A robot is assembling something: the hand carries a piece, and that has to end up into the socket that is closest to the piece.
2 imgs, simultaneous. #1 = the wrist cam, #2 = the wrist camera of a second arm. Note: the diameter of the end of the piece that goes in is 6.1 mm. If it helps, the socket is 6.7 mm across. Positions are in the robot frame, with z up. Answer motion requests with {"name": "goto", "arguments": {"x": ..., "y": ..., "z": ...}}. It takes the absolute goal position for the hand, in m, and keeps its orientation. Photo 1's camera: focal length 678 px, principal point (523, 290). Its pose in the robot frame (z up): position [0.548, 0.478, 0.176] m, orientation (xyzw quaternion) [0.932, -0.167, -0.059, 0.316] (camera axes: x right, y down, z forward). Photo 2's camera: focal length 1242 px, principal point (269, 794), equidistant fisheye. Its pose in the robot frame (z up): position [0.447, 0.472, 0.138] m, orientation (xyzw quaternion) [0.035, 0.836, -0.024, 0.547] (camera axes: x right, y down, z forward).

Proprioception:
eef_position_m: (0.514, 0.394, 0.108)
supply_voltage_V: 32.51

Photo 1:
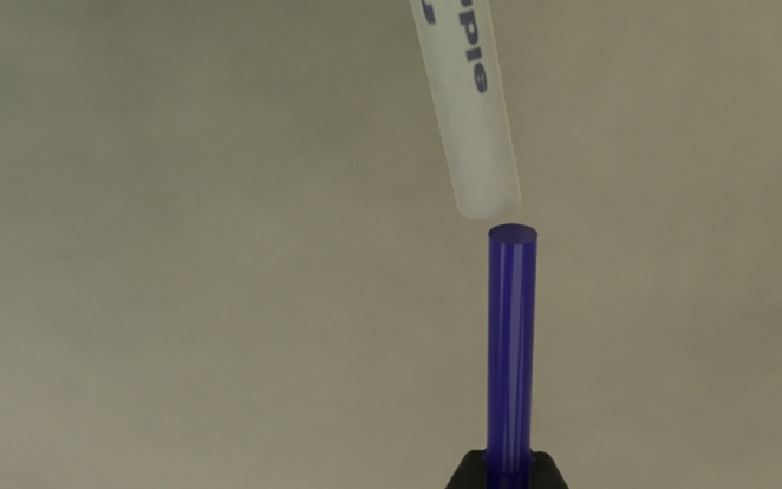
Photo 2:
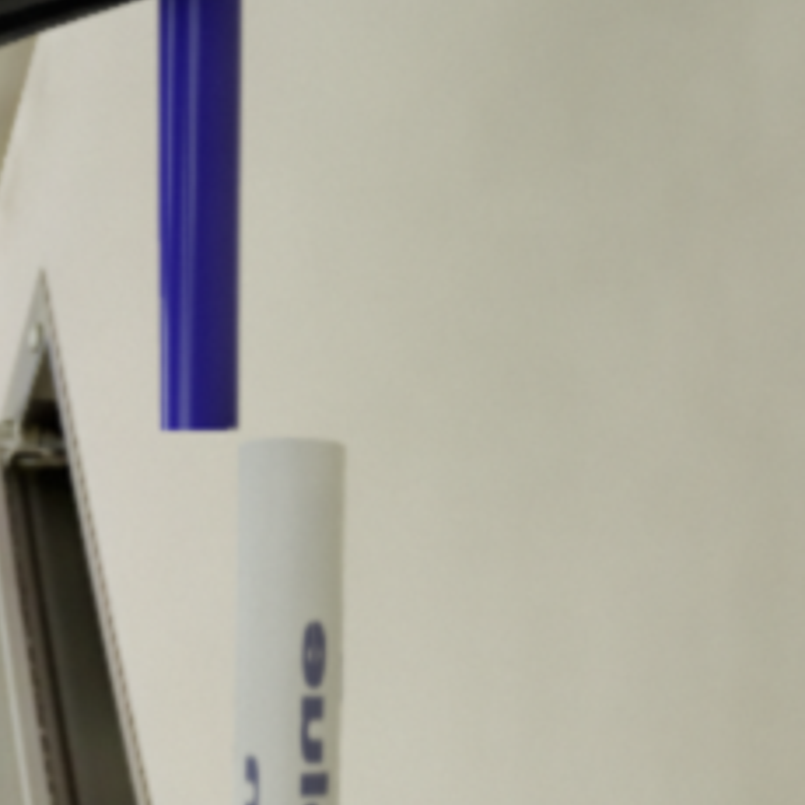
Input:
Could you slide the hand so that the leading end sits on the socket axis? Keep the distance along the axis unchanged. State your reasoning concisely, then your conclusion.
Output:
Now at (0.514, 0.394, 0.108)
Move by (-0.003, 0.000, -0.006)
x: 0.514 - 0.003 = 0.511
y: 0.394 + 0.000 = 0.394
z: 0.108 - 0.006 = 0.102
So: {"name": "goto", "arguments": {"x": 0.511, "y": 0.394, "z": 0.102}}
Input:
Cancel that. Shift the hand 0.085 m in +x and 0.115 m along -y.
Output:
{"name": "goto", "arguments": {"x": 0.599, "y": 0.279, "z": 0.108}}
